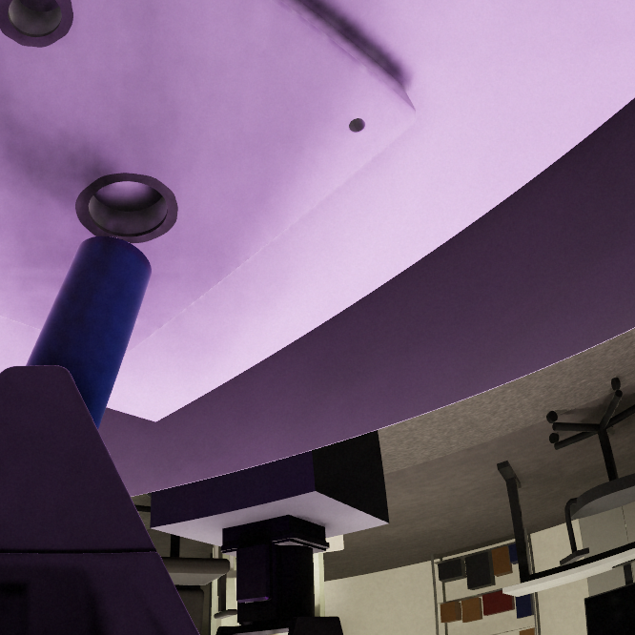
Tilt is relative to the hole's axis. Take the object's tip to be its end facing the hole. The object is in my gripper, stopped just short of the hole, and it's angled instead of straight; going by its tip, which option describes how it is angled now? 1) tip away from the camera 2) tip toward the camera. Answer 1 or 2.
1

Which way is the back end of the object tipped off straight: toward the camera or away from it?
The back end is tipped toward the camera.

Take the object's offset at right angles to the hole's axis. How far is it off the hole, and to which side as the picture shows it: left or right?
2.7 mm to the left

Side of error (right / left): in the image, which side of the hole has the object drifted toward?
Left

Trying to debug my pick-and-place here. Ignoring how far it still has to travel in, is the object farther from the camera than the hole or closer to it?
Farther

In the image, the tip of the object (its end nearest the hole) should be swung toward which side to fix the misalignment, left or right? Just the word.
left
